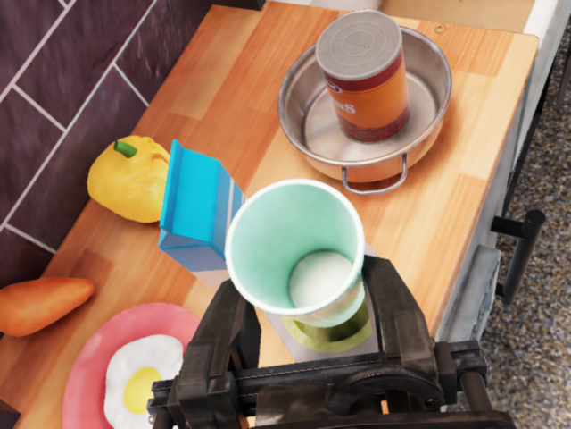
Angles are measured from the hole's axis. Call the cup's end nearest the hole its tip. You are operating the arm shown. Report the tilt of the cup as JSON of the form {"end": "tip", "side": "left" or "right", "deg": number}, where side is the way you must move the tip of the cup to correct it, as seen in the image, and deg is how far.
{"end": "tip", "side": "right", "deg": 3}

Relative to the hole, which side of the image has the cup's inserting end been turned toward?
Left

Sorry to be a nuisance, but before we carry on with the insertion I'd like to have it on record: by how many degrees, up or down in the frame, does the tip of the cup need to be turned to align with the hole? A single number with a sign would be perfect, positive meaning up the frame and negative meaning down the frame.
-6°

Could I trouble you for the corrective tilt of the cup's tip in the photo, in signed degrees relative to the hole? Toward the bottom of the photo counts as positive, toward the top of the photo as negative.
+6°

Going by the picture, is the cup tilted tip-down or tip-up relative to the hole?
tip-up
